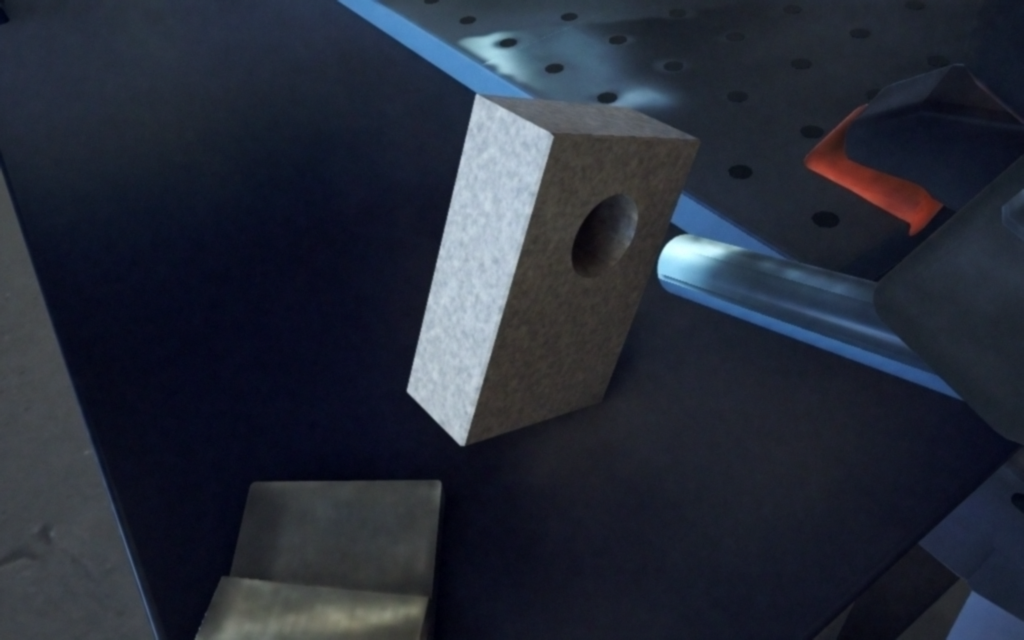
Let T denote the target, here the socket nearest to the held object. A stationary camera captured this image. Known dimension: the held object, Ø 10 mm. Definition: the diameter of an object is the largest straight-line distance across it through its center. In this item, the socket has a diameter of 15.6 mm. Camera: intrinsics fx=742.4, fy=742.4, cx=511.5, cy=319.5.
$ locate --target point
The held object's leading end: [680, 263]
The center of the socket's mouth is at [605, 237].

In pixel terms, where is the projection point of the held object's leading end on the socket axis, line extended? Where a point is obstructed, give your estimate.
[658, 269]
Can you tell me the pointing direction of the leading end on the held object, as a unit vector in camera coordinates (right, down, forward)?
[-0.47, -0.27, 0.84]
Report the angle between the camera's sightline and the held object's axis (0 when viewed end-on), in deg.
42.5
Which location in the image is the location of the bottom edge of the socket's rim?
[581, 276]
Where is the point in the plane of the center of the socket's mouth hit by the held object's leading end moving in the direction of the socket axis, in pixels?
[627, 232]
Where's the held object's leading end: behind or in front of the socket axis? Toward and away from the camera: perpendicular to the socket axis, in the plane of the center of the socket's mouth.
behind
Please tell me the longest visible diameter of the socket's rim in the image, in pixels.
94
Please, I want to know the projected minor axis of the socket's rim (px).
52
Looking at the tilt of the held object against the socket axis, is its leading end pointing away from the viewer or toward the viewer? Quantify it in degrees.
20.2 deg away
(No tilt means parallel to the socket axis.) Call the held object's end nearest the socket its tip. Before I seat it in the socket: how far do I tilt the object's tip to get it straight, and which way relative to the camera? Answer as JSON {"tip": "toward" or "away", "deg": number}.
{"tip": "toward", "deg": 20.2}
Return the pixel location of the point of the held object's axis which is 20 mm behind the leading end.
[772, 292]
